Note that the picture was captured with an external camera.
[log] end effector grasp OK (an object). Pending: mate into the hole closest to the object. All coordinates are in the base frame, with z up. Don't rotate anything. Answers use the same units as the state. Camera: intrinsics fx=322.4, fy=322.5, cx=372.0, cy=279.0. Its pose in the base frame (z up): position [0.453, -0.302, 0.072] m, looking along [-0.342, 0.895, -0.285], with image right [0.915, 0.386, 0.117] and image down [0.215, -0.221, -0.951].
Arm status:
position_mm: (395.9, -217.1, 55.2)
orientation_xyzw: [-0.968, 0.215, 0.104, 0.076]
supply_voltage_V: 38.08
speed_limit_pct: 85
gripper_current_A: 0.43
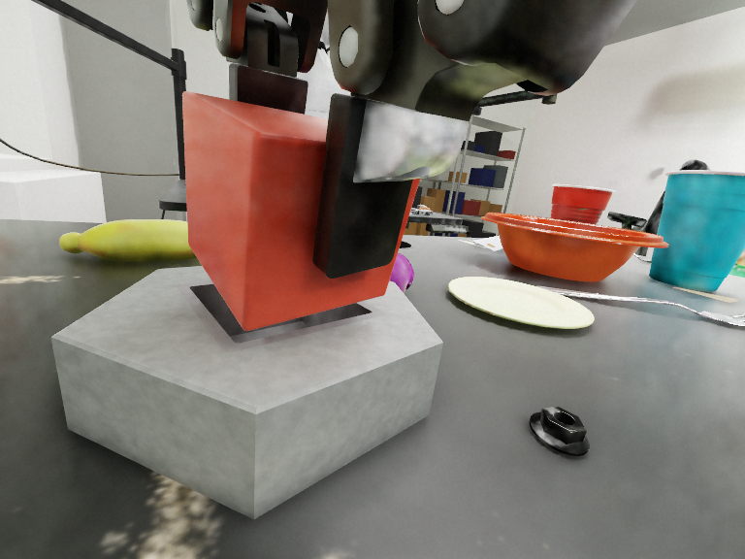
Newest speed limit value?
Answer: 85%
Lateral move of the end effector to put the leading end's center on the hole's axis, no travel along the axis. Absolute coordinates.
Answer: (387.9, -210.1, 55.2)
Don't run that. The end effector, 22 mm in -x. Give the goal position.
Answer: (373.9, -217.1, 55.2)
